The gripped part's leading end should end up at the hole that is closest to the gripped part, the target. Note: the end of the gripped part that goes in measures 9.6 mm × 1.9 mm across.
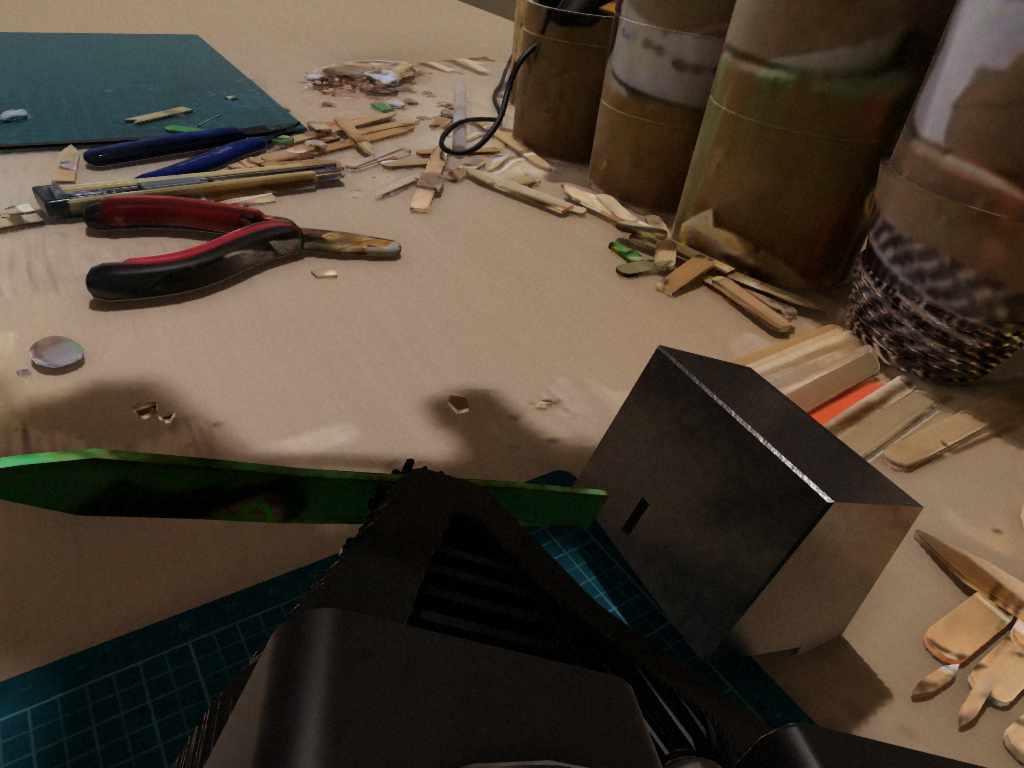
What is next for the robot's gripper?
Swing the gripped part's tail end 5° away from the viewer, pivoting on its leading end. Move the gripped part 1.6 mm toward the bottom of the picture and 4.3 mm away from the viewer. Then guide it straight in.
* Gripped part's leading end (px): [597, 509]
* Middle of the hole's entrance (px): [635, 517]
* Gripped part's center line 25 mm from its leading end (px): [513, 504]
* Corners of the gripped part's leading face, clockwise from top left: [606, 490], [611, 495], [589, 528], [584, 522]
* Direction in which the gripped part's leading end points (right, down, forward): [0.74, 0.15, 0.65]
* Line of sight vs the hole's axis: 43°
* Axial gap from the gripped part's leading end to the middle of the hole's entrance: 16.5 mm
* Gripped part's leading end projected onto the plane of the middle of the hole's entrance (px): [648, 510]
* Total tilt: 5°
